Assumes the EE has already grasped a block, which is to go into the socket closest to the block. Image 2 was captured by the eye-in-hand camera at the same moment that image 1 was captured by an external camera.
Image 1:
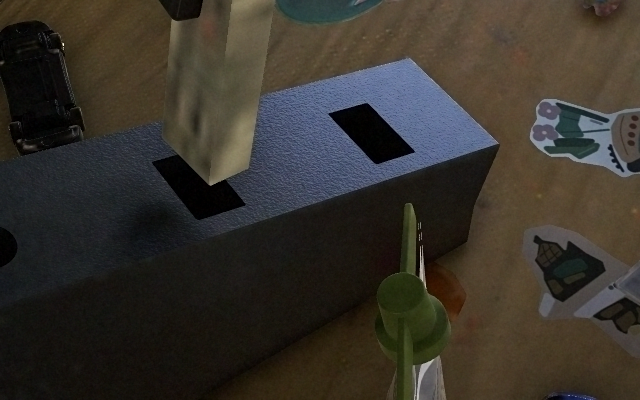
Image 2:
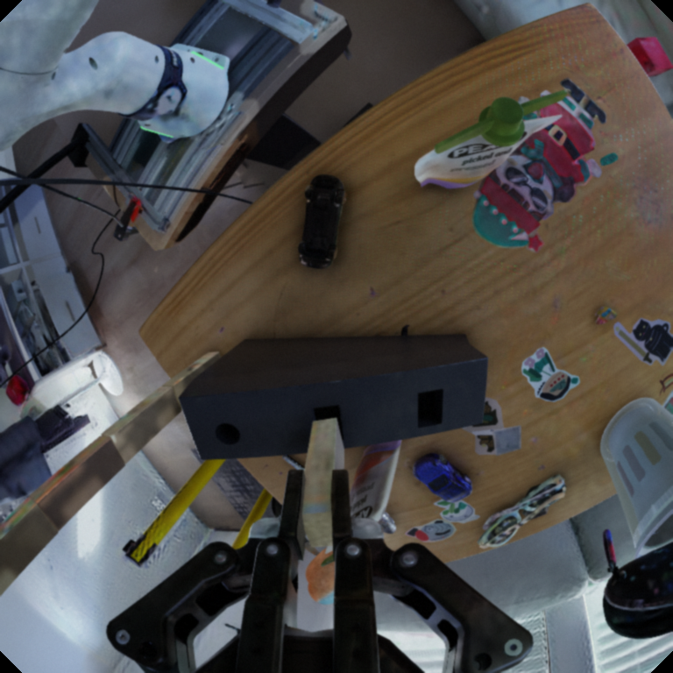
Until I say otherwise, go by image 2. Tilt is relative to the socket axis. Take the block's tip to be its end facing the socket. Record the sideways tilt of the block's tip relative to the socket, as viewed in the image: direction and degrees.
Right, 5°

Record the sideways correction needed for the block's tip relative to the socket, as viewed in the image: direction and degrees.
Left, 5°

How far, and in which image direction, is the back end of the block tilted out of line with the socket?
5° to the left

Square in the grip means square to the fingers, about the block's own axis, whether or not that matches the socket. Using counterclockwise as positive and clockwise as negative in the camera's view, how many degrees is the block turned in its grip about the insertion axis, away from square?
+10°

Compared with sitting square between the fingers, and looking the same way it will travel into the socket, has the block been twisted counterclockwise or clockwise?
counterclockwise

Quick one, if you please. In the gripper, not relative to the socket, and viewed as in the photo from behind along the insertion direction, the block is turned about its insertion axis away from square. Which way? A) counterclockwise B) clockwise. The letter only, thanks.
A

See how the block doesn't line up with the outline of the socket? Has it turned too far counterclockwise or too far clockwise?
counterclockwise

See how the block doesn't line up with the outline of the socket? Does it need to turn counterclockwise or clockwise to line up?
clockwise
